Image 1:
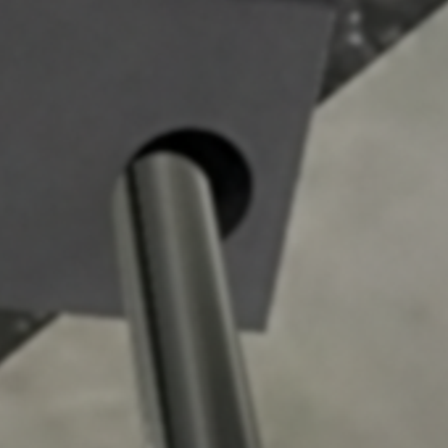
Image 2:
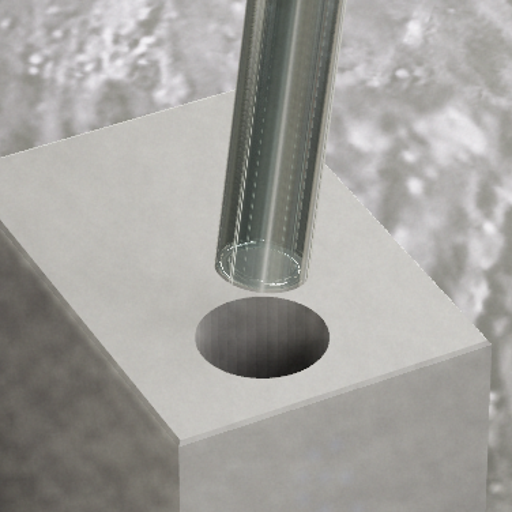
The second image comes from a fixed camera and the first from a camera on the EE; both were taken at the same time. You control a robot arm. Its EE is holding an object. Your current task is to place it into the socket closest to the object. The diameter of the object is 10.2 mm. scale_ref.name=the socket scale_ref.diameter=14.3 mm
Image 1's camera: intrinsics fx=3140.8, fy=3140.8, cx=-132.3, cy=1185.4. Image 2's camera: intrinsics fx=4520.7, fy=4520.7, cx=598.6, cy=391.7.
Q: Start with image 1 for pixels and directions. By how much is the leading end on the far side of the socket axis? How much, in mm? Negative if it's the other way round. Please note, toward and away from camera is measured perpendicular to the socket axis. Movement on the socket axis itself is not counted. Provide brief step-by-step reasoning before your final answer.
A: Image 1: leading end at x=161, y=202, socket at x=185, y=191
Image 2: leading end at x=261, y=267, socket at x=262, y=337
Let g be the gap along the axis, d the offset away from image 1's camera, and s the offset to the right in image 1
s ≈ -2.7 mm
In image 1 it looks 0.6 mm out along the axis: 0.46 g + 0.89 d + 0.01 s = 0.6
In image 2 it looks 7.4 mm out along the axis: 0.79 g - 0.43 d - 0.43 s = 7.4
Solving: g = 6.5 mm, d = -2.6 mm
So: -2.6
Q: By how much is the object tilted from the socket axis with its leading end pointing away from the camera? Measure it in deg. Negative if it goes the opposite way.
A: 8
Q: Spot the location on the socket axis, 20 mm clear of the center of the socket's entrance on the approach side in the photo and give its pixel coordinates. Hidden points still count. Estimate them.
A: x=199, y=284
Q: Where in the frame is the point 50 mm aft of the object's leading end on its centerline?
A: x=191, y=385
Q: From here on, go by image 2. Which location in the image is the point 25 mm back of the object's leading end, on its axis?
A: x=288, y=62
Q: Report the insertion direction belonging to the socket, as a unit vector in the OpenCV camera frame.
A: [-0.05, 0.79, 0.62]
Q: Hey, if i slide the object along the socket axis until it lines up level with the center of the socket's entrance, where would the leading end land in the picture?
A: x=261, y=315
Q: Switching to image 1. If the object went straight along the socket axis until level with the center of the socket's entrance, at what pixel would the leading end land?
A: x=157, y=173
